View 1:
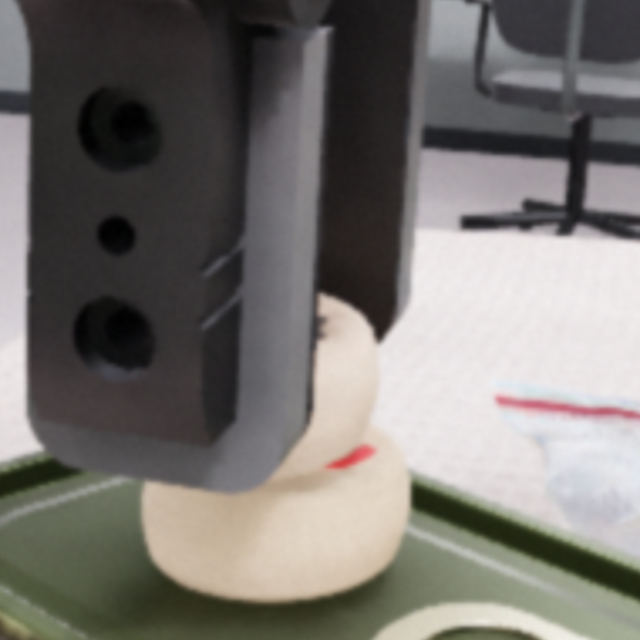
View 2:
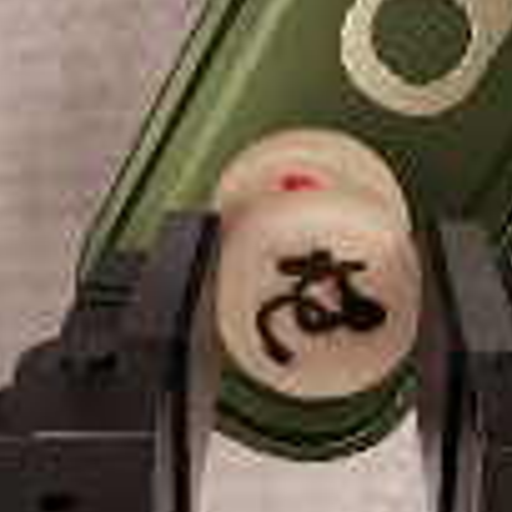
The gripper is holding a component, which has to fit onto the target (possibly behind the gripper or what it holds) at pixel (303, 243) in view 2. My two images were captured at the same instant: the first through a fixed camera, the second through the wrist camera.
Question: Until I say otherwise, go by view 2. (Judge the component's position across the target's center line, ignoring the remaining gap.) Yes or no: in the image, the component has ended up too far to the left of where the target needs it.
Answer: No

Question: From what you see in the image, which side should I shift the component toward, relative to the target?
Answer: The left

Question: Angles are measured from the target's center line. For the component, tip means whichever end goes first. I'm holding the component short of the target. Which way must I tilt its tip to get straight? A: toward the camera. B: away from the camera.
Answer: A

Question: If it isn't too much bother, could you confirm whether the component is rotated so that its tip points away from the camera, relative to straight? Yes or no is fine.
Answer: Yes

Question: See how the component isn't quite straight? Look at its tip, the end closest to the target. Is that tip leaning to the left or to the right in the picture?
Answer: Left

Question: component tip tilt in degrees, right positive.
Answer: -6

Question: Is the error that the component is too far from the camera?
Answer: Yes
